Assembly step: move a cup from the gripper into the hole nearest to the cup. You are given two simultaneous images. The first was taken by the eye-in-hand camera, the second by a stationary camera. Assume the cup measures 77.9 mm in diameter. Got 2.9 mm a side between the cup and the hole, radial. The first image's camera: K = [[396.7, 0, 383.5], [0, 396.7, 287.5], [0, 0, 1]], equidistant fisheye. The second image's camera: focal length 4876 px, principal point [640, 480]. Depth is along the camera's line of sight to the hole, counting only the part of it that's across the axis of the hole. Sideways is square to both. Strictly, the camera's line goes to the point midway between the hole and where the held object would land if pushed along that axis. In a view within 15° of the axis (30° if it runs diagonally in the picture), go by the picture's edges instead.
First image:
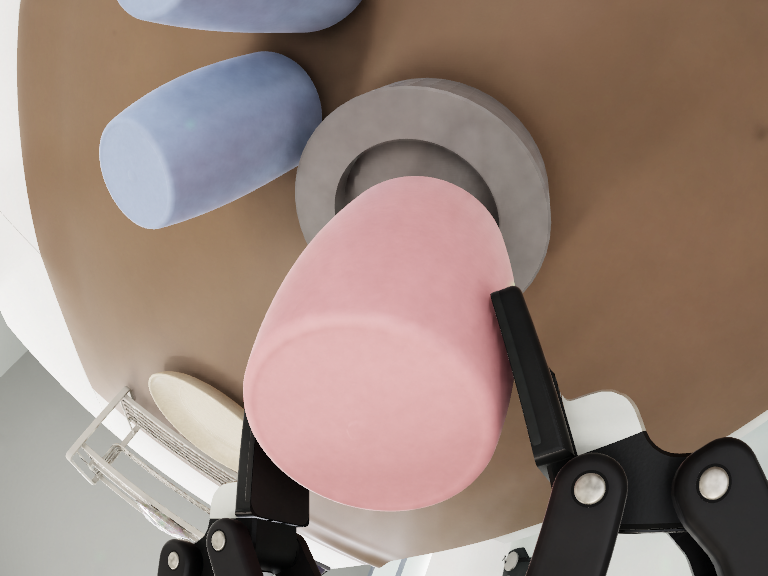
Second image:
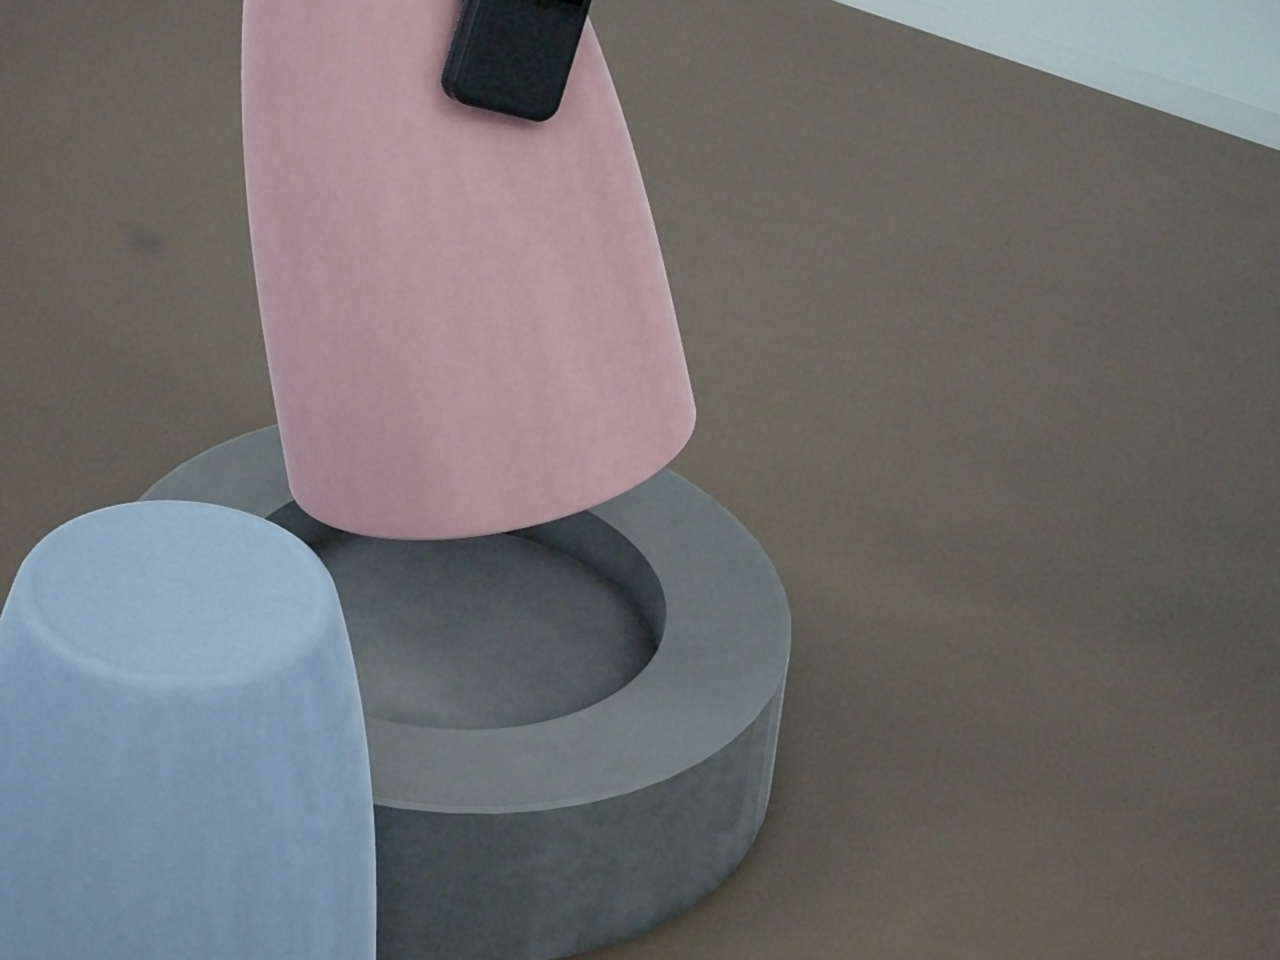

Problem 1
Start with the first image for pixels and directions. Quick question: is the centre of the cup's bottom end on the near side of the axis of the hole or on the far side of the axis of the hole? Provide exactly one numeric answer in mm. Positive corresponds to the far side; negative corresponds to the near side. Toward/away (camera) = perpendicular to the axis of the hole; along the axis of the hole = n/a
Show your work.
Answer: The first image: leading end at [416, 266], hole at [412, 222]
The second image: leading end at [492, 448], hole at [447, 596]
Let g be the gap along the axis, d the offset away from the first image's camera, and s the offset to the right in the first image
s ≈ 11.3 mm
In the first image it looks 15.1 mm out along the axis: 0.51 g + 0.86 d - 0.05 s = 15.1
In the second image it looks 28.5 mm out along the axis: 0.81 g - 0.24 d + 0.53 s = 28.5
Solving: g = 28.2 mm, d = 1.5 mm
So: 1.5
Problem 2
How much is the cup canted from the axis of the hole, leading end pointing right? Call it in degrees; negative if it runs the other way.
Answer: -2
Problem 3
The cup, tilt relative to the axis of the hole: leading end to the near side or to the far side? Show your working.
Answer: If it were straight, the cup would be seen about 36° from end-on
It's seen about 19° from end-on
Its tail end leans 36 - 19 = 17° to the near side, so its leading end points to the far side
So: far side
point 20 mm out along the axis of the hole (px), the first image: [400, 242]
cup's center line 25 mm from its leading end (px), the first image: [409, 287]
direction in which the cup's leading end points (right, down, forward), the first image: [0.17, -0.36, 0.92]
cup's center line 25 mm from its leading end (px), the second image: [469, 327]
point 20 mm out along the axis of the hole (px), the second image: [455, 509]
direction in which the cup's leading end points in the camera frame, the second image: [0.16, 0.90, 0.41]
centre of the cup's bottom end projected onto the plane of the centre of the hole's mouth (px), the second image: [481, 569]
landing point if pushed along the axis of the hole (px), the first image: [431, 236]
